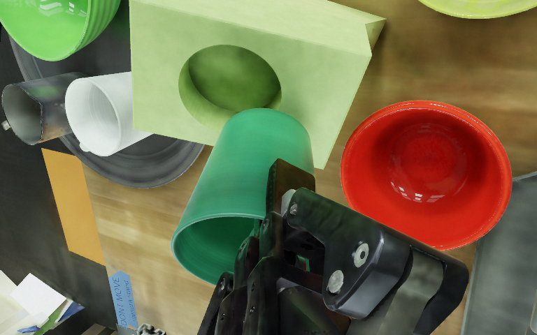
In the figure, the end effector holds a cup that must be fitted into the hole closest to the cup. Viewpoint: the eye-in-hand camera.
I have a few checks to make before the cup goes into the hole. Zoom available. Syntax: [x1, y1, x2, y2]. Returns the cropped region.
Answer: [130, 0, 460, 330]
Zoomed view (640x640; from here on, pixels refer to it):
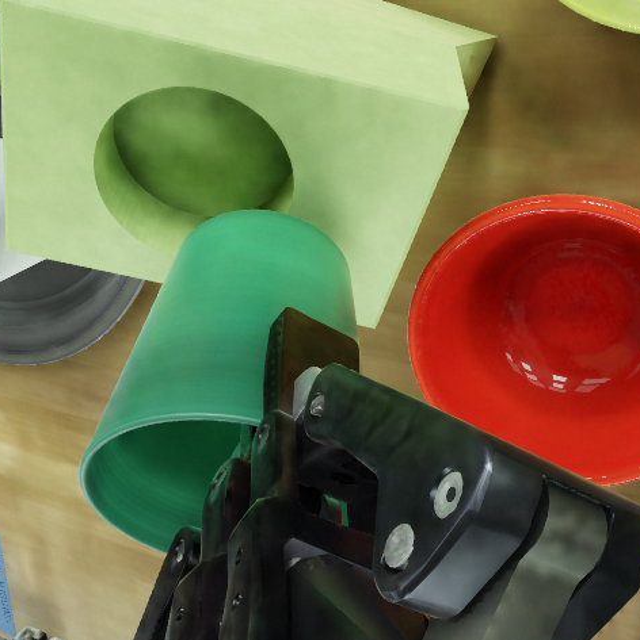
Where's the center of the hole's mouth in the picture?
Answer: [193, 181]
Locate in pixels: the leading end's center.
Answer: [263, 274]
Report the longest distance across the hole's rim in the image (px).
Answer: 204 px
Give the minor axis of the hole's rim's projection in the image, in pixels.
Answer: 169 px
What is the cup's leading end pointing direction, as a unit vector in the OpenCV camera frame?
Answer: [0.10, -0.74, 0.66]
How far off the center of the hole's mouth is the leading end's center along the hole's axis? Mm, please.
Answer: 12 mm
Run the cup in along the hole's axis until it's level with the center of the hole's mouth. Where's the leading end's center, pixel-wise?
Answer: [266, 251]
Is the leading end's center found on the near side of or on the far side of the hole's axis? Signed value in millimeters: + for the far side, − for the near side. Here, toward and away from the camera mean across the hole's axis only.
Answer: 21
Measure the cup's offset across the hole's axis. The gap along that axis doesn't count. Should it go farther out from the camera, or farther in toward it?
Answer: Farther in toward the camera, 21 mm.
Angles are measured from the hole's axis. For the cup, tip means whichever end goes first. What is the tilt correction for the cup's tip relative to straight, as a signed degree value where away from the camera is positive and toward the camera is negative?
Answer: +5°
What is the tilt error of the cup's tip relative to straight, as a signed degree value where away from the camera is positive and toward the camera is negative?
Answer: -5°
